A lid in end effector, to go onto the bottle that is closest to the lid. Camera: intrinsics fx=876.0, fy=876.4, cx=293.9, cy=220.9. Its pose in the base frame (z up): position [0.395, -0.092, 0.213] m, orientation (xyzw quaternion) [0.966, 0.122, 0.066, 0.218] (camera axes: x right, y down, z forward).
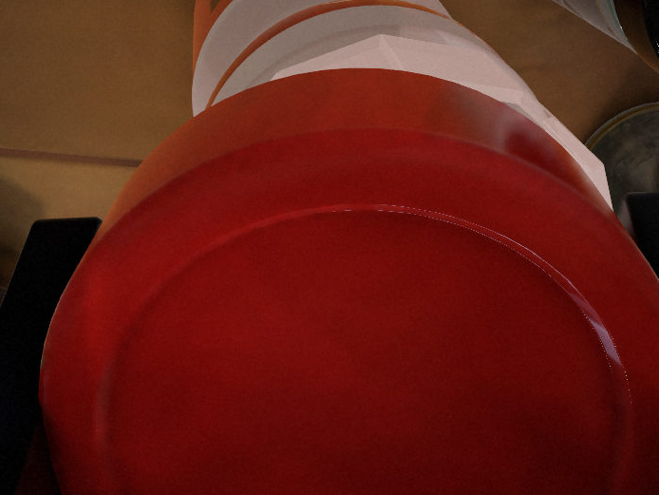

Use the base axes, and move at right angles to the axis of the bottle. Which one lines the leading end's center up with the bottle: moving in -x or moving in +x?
+x
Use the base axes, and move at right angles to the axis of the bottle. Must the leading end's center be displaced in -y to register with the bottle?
no
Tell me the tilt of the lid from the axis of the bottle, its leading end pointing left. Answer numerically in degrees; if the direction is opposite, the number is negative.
-6
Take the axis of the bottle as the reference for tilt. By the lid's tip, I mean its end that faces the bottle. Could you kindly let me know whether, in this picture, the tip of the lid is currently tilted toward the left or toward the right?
The tip is tilted toward the right.
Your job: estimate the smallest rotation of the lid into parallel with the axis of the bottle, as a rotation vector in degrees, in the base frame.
[0, 7, 0]
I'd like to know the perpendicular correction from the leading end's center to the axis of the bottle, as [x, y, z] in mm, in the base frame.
[7.2, 2.0, 0.0]
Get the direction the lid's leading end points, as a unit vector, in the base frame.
[0.13, 0.00, -0.99]
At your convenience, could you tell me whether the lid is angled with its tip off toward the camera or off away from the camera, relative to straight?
Away
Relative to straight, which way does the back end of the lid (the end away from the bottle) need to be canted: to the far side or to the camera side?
Far side
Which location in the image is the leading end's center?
(353, 327)
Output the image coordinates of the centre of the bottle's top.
(409, 282)
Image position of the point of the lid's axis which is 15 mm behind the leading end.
(355, 416)
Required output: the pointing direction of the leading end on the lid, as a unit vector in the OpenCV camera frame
[0.05, -0.41, 0.91]
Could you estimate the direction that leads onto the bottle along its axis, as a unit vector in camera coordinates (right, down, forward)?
[-0.07, -0.44, 0.90]
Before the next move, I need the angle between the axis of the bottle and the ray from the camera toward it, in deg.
32°
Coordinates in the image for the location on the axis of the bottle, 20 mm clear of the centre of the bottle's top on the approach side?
(451, 391)
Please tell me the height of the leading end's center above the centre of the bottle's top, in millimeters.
8.6 mm
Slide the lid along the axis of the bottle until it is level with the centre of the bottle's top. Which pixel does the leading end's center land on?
(343, 285)
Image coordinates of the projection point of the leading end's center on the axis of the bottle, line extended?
(425, 324)
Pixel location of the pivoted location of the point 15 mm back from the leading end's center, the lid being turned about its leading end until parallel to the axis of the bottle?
(376, 421)
